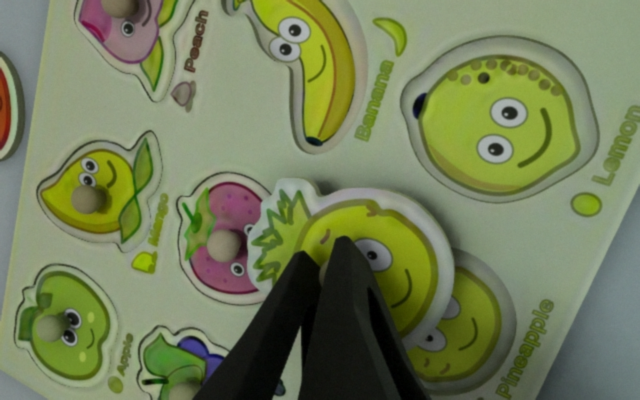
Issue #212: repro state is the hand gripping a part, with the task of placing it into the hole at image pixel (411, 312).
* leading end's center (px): [345, 262]
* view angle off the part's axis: 22 degrees
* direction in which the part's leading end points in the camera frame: [0.33, -0.14, 0.94]
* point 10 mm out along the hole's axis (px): [407, 323]
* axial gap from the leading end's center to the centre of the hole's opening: 19 mm
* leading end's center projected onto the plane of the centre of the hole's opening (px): [360, 248]

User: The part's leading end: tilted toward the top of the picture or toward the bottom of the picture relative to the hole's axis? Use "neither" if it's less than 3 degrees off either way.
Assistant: neither

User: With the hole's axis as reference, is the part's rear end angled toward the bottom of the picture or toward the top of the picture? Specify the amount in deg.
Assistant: 0 degrees

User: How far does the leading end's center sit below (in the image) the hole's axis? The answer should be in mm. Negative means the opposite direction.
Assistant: -21
